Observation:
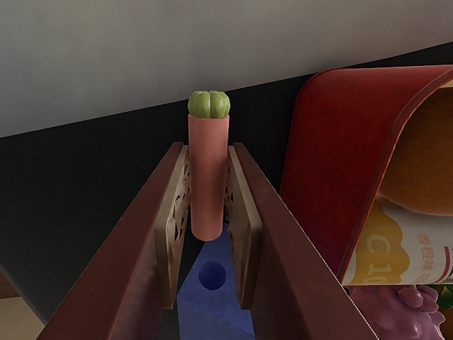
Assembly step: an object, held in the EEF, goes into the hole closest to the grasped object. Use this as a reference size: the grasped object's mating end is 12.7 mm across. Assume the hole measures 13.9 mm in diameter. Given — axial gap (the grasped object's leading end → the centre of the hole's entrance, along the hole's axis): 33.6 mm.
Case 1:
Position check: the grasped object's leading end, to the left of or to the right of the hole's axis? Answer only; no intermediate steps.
left

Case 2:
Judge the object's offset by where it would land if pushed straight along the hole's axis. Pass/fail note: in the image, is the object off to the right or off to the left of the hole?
Off to the left

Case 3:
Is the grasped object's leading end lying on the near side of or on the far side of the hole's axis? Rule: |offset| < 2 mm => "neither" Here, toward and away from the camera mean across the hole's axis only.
near side

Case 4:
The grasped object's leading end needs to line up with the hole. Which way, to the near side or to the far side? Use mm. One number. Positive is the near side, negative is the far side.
-5.0

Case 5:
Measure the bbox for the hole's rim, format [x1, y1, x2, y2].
[198, 261, 226, 290]

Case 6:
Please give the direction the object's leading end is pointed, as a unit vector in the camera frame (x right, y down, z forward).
[-0.02, 0.94, 0.34]

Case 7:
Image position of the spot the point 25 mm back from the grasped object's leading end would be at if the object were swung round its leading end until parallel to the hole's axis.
[206, 177]

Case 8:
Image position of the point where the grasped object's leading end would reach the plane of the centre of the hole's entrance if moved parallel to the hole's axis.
[206, 285]
